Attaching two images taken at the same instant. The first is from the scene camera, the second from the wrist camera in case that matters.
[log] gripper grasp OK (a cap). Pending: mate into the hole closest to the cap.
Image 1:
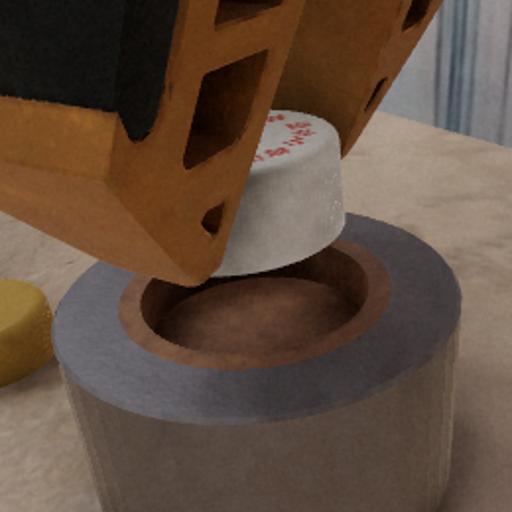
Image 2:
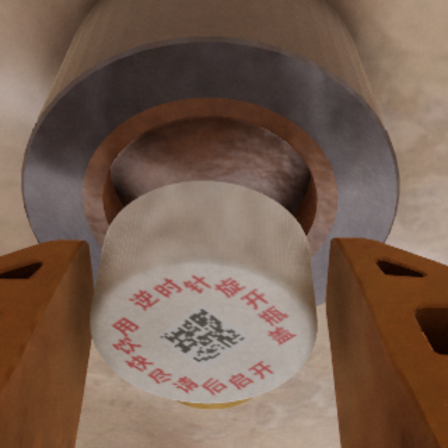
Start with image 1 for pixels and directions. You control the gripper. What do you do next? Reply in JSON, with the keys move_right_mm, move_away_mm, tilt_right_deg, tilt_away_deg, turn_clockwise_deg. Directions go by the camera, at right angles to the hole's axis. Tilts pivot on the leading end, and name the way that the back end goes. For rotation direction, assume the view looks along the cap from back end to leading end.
{"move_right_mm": 1.1, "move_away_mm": -1.1, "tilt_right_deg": 1, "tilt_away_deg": -1, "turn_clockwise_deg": 0}
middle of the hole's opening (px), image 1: (253,288)
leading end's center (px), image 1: (239,227)
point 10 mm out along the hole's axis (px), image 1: (247,227)
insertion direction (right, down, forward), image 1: [0.09, 0.84, 0.53]
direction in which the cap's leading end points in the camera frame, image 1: [0.11, 0.85, 0.51]
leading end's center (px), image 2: (206,259)
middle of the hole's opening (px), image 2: (209,204)
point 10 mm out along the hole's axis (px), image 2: (208,252)
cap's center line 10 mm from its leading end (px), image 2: (203,318)
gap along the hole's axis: 9.7 mm
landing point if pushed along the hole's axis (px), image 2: (207,212)
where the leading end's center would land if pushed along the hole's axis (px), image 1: (245,285)
